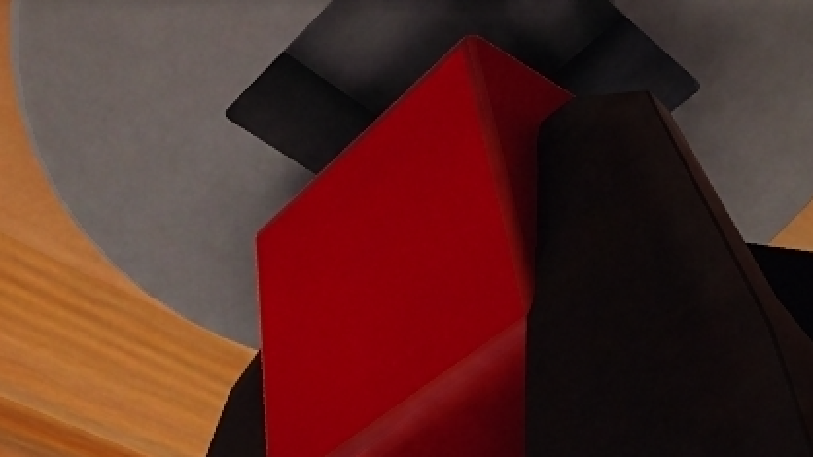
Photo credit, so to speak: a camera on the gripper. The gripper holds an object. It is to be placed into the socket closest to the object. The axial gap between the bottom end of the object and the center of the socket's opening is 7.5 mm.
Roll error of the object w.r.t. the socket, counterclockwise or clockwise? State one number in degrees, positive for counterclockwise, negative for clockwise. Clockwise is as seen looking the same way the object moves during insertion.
+3
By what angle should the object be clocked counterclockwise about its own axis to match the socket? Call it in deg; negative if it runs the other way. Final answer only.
-3
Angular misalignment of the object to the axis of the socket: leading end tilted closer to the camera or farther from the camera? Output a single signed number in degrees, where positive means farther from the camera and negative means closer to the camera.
-7
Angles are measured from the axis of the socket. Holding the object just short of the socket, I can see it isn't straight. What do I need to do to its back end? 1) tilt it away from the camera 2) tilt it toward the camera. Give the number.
2
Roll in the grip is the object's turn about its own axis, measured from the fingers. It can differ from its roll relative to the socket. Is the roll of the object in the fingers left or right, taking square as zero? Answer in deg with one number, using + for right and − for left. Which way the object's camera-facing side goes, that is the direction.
-2
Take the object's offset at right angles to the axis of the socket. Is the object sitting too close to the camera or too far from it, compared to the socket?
Too far
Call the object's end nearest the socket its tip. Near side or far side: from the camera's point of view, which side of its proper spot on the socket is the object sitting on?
Far side
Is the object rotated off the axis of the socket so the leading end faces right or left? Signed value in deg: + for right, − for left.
0
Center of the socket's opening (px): (465, 100)
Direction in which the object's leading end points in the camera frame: [-0.11, -0.79, 0.60]
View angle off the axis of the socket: 38°
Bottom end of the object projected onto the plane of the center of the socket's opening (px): (465, 146)
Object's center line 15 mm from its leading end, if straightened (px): (502, 320)
